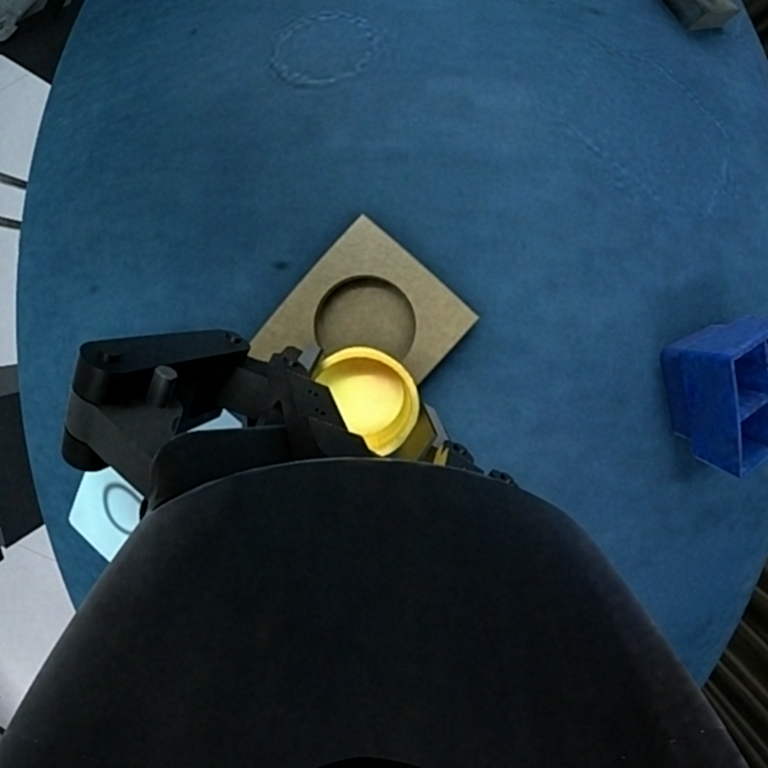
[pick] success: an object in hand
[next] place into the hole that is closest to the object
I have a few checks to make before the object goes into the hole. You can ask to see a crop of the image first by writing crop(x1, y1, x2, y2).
crop(170, 190, 550, 570)
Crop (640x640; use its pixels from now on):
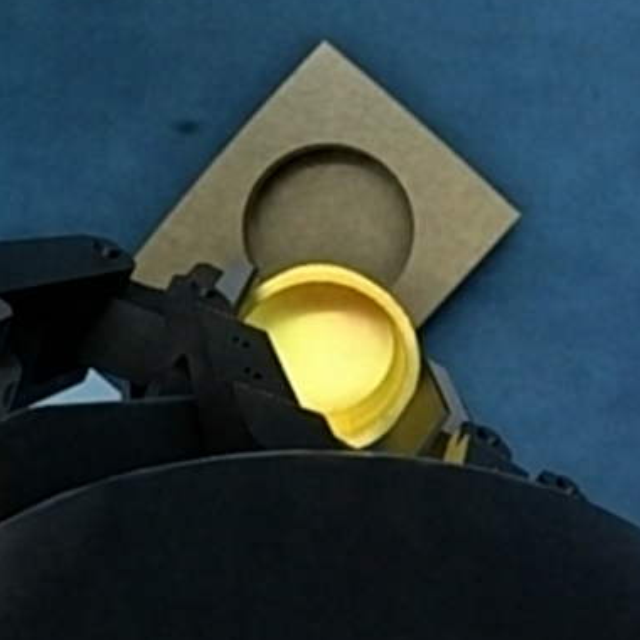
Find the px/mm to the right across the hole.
3.7
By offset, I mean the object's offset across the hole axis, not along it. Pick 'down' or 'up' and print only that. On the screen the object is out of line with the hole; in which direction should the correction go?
up
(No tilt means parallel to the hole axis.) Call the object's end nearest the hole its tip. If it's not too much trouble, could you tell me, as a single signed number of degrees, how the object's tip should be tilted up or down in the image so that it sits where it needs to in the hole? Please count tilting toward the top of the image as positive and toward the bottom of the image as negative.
-10°
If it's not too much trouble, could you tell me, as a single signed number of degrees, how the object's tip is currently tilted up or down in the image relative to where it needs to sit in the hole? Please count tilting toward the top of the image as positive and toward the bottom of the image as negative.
+10°
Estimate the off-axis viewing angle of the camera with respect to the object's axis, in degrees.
19
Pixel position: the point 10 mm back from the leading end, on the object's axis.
(319,355)
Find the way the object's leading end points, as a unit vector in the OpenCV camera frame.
[-0.04, -0.30, 0.95]
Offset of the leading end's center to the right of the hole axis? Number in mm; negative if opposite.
-1.4
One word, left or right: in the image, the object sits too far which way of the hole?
left
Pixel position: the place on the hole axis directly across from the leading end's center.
(325,228)
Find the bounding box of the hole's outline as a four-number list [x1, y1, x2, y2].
[241, 142, 414, 315]
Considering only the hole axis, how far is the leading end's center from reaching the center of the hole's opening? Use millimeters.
Hard to tell when looking along the axis: about 0 to 15 mm. A look from the side would settle it.
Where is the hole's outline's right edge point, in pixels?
(414,229)
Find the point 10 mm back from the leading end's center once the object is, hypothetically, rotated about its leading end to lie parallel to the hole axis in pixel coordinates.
(317,348)
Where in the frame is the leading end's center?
(320,341)
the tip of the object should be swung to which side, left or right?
right
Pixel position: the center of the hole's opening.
(327,228)
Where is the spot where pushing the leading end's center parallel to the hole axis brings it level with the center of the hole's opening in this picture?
(322,337)
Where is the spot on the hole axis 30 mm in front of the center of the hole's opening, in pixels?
(318,228)
